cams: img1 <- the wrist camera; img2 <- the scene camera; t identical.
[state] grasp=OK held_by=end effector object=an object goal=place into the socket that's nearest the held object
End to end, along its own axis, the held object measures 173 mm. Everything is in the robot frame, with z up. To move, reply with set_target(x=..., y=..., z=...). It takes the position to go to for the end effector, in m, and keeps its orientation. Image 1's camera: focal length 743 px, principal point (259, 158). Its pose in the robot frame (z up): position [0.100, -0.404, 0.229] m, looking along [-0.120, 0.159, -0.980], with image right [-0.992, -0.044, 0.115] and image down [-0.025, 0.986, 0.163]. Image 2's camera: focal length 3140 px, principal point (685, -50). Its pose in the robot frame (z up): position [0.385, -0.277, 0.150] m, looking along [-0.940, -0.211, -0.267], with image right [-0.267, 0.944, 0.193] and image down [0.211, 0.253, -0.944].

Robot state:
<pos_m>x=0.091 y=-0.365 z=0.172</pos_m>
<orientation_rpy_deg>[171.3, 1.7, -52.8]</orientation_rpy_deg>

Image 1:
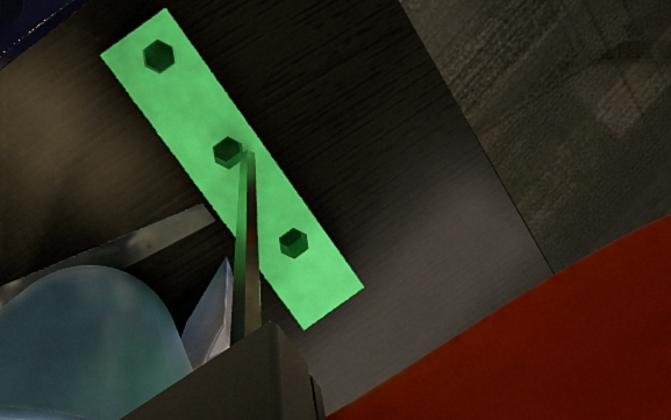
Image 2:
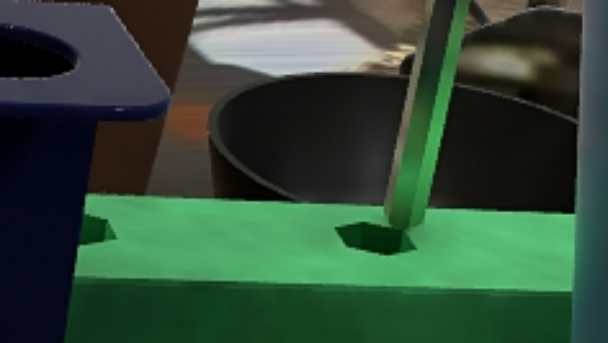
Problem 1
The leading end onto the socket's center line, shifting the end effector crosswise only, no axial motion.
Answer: set_target(x=0.096, y=-0.366, z=0.172)
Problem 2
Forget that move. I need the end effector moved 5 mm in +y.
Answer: set_target(x=0.091, y=-0.360, z=0.172)
